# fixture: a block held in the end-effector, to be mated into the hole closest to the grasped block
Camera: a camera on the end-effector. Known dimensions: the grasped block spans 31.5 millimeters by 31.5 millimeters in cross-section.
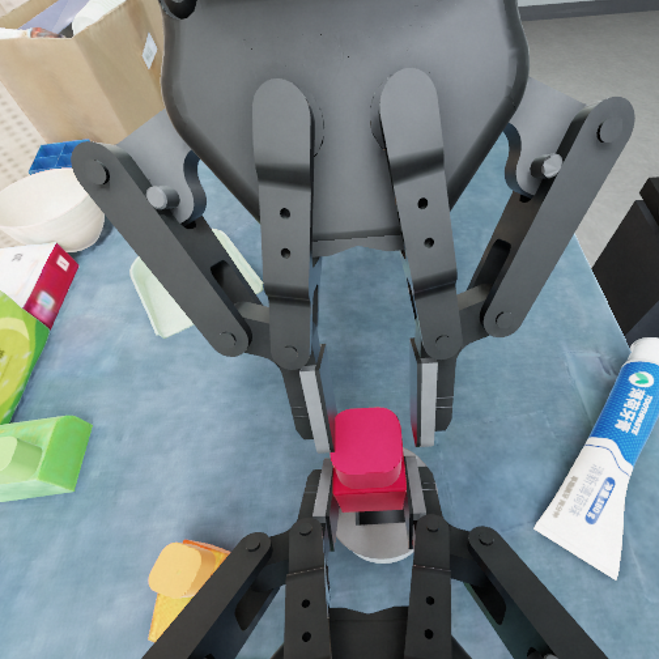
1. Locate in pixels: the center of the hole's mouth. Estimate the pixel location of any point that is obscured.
(380,496)

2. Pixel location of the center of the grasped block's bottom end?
(371,481)

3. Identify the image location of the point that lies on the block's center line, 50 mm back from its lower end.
(366,446)

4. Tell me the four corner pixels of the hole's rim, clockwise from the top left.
(354,472), (404,468), (409,522), (355,525)

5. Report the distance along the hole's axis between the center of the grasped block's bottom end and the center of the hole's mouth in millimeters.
Can't tell exactly from nearly end-on: about 41 to 66 mm. A look from the side would help.

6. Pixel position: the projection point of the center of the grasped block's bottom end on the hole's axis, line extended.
(378,476)

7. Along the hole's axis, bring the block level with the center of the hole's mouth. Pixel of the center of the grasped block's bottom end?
(374,499)

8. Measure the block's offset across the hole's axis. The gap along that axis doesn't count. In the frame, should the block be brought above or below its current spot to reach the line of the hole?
Above

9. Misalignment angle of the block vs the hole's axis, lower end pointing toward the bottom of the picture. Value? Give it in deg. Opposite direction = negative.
2

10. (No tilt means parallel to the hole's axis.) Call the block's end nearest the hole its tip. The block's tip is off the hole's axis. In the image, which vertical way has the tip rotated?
Down

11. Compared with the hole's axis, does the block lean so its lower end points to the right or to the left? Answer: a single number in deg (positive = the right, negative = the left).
-1

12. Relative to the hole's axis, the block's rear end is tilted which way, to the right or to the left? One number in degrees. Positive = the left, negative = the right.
-1

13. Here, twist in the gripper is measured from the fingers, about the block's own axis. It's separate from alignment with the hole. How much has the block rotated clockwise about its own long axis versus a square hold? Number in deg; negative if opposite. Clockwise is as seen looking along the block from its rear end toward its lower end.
-1
